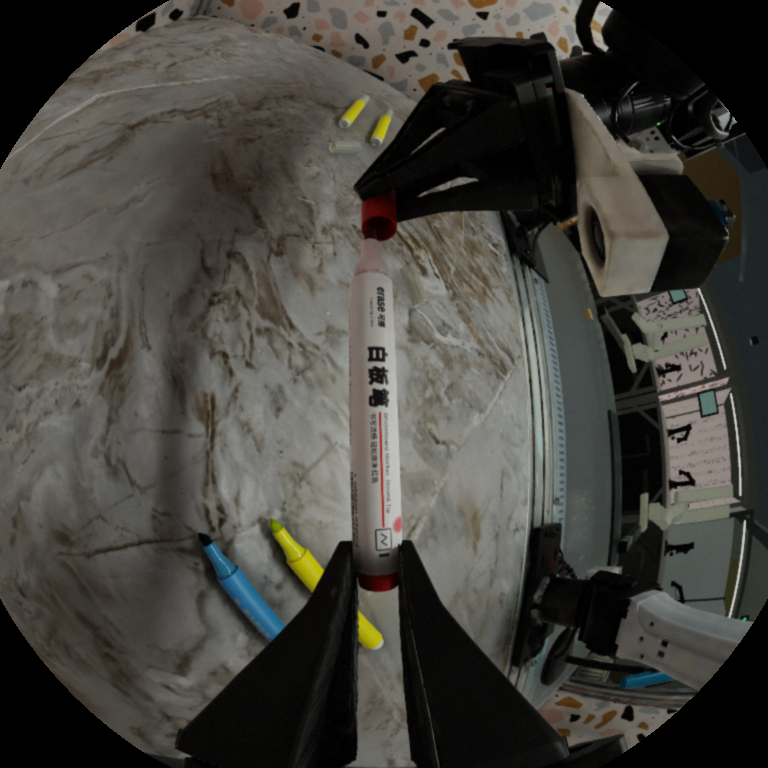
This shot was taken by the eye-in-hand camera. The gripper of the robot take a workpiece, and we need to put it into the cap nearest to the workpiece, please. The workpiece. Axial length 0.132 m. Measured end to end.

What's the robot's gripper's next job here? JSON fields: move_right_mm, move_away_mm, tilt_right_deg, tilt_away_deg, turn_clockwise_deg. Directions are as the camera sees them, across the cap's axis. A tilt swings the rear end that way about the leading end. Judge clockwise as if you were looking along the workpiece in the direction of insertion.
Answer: {"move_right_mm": 3.7, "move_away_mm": 6.0, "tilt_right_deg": 0, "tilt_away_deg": -10, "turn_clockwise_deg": 0}
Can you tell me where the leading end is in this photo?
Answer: (370, 229)
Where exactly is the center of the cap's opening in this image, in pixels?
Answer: (379, 228)
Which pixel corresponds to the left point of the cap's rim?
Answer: (363, 229)
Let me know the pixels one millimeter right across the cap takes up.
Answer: 2.3
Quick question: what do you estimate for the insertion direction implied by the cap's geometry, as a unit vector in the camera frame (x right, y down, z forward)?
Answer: [-0.03, -0.93, 0.37]
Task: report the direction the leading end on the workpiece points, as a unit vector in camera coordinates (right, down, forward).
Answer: [-0.03, -0.98, 0.20]
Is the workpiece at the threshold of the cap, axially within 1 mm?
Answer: no
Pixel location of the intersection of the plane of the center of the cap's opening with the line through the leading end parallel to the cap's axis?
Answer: (370, 218)
